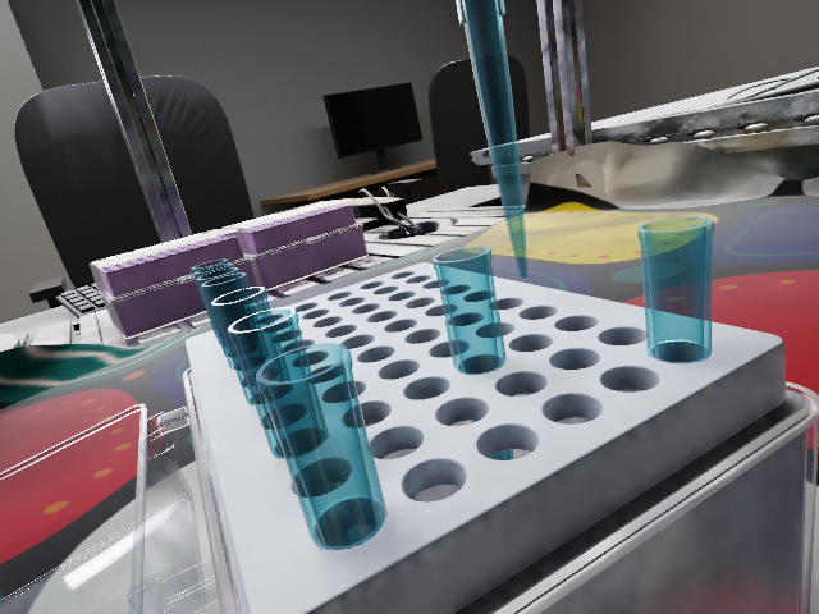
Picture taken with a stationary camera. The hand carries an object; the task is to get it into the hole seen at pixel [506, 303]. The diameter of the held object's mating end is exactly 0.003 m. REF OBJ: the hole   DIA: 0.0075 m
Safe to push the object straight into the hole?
No. Shift the object 4.7 mm left and 2.8 mm closer to the camera. Then push it straight in.
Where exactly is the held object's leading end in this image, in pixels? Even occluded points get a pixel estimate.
(524, 278)
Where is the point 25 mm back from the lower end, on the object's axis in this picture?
(506, 163)
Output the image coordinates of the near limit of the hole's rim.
(506, 309)
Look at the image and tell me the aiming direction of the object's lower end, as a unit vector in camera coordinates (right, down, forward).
[0.22, 0.93, 0.29]
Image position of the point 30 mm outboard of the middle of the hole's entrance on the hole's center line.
(483, 164)
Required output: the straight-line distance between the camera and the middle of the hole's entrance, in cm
11.4 cm
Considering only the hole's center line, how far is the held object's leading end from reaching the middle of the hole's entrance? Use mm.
4.1 mm
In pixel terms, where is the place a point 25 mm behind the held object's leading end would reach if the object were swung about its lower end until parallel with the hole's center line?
(506, 163)
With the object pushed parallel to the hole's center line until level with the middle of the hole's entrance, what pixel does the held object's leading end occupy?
(527, 296)
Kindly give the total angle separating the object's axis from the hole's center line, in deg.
0.5
